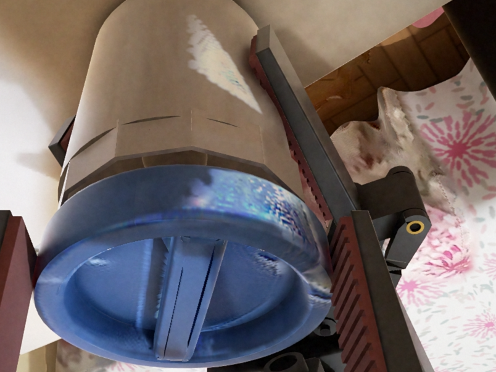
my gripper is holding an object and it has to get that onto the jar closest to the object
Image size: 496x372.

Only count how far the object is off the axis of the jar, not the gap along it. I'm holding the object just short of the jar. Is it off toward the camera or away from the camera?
It's off away from the camera.

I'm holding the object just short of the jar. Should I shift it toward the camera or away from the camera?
I should shift it toward the camera.

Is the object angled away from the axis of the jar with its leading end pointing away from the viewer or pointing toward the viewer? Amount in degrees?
Toward, 1°

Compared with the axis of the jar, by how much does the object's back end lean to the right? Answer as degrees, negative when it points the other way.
0
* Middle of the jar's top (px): x=182, y=239
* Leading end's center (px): x=185, y=259
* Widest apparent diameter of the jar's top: 254 px
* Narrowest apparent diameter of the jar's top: 154 px
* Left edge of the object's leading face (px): x=43, y=260
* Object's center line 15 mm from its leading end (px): x=185, y=302
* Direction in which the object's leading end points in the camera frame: [-0.02, -0.78, 0.63]
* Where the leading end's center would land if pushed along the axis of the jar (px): x=185, y=249
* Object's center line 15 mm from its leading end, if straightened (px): x=186, y=301
